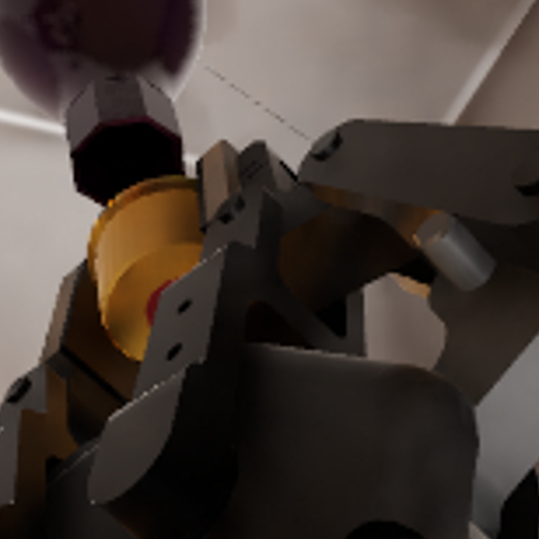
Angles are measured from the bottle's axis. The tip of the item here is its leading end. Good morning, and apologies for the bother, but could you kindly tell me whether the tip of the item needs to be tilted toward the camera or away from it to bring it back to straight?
Toward
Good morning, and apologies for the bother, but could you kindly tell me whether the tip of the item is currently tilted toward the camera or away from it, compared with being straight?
Away
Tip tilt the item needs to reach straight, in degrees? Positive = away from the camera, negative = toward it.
-9°
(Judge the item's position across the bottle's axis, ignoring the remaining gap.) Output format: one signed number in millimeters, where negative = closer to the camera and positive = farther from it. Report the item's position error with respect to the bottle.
2.6
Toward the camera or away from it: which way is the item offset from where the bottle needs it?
Away
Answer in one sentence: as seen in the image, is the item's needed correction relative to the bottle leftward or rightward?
Its needed correction is leftward.
